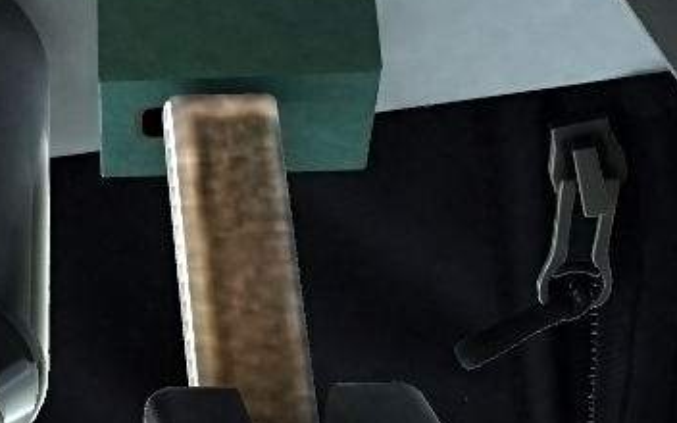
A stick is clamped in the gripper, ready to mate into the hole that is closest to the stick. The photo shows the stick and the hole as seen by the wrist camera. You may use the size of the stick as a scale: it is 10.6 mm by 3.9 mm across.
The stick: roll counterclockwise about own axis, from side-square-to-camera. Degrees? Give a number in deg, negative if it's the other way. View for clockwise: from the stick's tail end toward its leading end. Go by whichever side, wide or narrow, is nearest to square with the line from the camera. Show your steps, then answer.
Across its leading end, its midline runs from [162, 104] to [274, 100]
Square to the camera, that would run from [162, 109] to [274, 94]
So it's rolled about 10° clockwise
So: -10
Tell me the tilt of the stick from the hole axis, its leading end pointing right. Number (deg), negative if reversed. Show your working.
Leading end at [218, 102]
30 mm back along its center line: [249, 379]
If it were straight, that would be at [232, 376]
The difference has a component of 17.2 px right
At about 11.58 px/mm, that's 17.2 / 11.58 = 1.5 mm
Its tail end leans asin(1.5 / 30) = 3° that way, so its leading end points left
So: -3
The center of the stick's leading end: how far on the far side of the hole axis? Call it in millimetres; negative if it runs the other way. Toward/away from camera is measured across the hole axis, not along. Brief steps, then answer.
Leading end at [218, 102], hole at [201, 121]
Gap along the axis ≈ 1.2 mm
Pushed straight in, it lands at [217, 92]
Its miss has a component of 28.1 px toward the camera
Scale that way ≈ 6.23 px/mm
Offset = 28.1 / 6.23 = 4.5 mm
So: -4.5
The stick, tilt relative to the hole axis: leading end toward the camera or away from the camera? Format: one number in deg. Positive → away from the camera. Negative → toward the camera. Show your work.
If it were straight, the stick would be seen about 53° from end-on
It's seen about 55° from end-on
Its tail end leans 55 - 53 = 2° away from the camera, so its leading end points toward the camera
So: -2
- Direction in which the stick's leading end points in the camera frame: [0.00, -0.87, 0.49]
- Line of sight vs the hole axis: 54°
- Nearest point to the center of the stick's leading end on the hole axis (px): [202, 131]
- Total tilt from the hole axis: 3°
